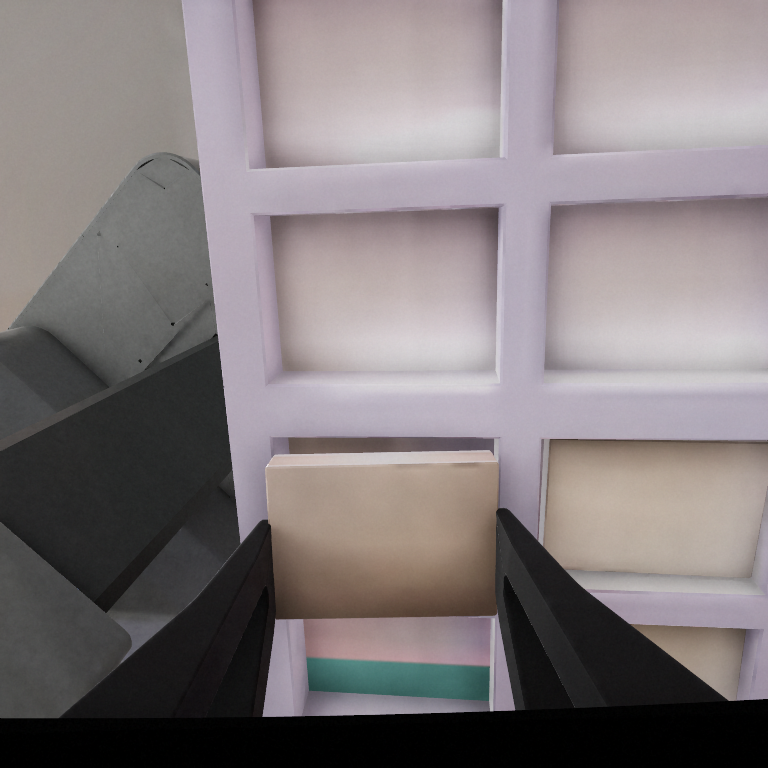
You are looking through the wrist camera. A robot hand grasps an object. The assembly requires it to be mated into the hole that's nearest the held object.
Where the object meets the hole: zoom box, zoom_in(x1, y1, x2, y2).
zoom_in(180, 280, 600, 700)
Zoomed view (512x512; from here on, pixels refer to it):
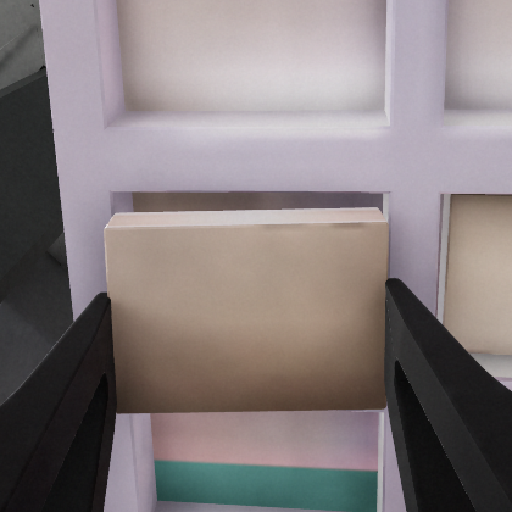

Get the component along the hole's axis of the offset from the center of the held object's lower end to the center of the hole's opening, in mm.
5.5

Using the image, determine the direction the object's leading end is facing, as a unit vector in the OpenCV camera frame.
[0.01, -0.17, 0.99]

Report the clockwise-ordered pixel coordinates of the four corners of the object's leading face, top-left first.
[113, 212], [379, 206], [377, 382], [123, 387]

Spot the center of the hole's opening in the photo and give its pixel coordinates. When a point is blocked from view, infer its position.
[250, 284]

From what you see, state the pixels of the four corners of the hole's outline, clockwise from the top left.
[110, 191], [390, 193], [386, 375], [126, 365]

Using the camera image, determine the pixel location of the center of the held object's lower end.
[248, 299]

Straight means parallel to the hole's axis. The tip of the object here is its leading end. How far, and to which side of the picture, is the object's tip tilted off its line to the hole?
4° to the left

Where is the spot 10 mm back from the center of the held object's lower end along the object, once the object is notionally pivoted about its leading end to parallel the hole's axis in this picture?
[242, 326]

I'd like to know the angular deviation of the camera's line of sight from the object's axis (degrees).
24

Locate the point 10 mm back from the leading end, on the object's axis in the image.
[248, 321]

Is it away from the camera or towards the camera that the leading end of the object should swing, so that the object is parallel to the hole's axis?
Towards

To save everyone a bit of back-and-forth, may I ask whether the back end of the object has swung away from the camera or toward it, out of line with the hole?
Toward

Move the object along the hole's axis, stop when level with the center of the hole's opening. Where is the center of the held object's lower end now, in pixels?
[251, 286]
